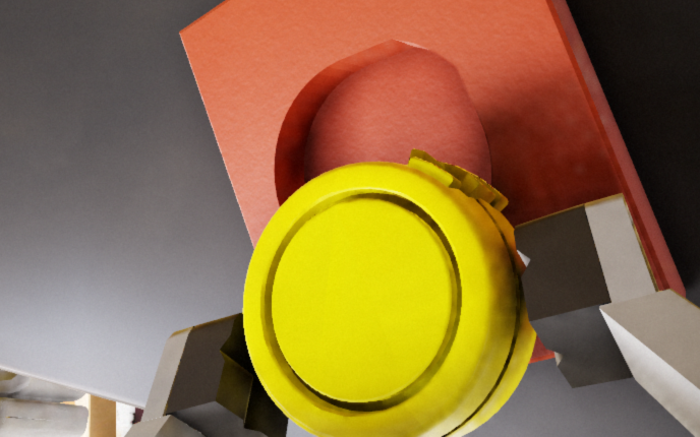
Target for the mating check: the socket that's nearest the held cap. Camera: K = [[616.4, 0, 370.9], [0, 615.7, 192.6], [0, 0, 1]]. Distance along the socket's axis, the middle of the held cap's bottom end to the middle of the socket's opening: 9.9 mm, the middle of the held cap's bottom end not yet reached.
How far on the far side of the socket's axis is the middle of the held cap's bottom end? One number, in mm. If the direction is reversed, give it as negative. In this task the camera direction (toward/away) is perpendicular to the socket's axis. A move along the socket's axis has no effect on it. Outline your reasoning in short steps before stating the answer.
Leading end at (408, 298), socket at (375, 168)
Gap along the axis ≈ 9.9 mm
Pushed straight in, it lands at (430, 286)
Its miss has a component of 17.4 px to the near side
Scale that way ≈ 4.94 px/mm
Offset = 17.4 / 4.94 = 3.5 mm
Answer: -3.5
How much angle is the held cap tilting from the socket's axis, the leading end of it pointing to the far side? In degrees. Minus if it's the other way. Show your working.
Leading end at (408, 298)
10 mm back along its center line: (383, 294)
If it were straight, that would be at (382, 314)
The difference has a component of 5.2 px to the near side
At about 5.76 px/mm, that's 5.2 / 5.76 = 0.9 mm
Its back end leans asin(0.9 / 10) = 5° that way, so its leading end points to the far side
Answer: 5
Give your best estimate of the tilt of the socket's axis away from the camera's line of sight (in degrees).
27 deg
